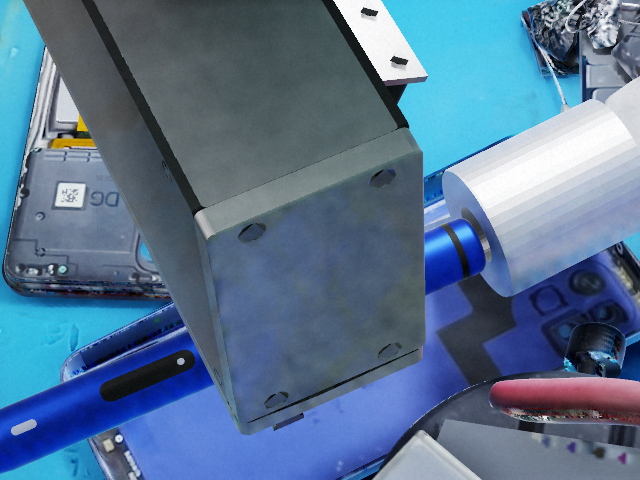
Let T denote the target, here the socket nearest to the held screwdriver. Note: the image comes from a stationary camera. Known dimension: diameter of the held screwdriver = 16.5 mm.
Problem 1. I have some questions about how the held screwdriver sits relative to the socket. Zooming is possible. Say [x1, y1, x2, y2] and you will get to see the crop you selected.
[410, 170, 550, 310]
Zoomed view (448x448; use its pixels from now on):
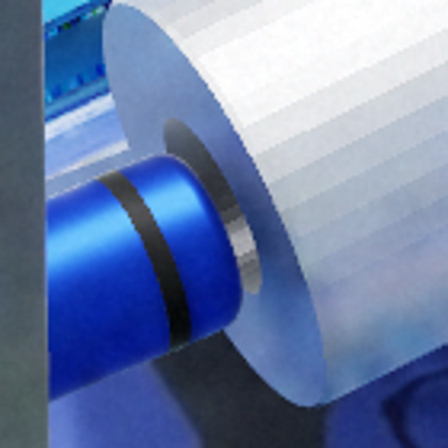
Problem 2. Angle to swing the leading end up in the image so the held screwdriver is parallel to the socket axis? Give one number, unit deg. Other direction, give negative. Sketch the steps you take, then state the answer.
Leading end at [209, 232]
10 mm back along its center line: [105, 276]
If it were straight, that would be at [108, 283]
The difference has a component of 7.2 px up in the image
At about 11.59 px/mm, that's 7.2 / 11.59 = 0.6 mm
Its tail end leans asin(0.6 / 10) = 3° that way, so its leading end points down in the image
Answer: 3
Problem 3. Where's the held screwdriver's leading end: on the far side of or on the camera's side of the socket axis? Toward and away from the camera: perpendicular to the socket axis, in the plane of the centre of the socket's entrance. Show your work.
Leading end at [209, 232], socket at [212, 205]
Gap along the axis ≈ 3.2 mm
Pushed straight in, it lands at [241, 216]
Its miss has a component of 21.0 px towards the camera
Scale that way ≈ 2.85 px/mm
Offset = 21.0 / 2.85 = 7.4 mm
Answer: camera's side
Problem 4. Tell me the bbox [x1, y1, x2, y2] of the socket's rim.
[163, 117, 261, 293]
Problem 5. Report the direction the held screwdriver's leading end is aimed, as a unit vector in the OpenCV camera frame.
[0.91, -0.37, 0.19]
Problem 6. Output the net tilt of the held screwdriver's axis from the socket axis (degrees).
4°
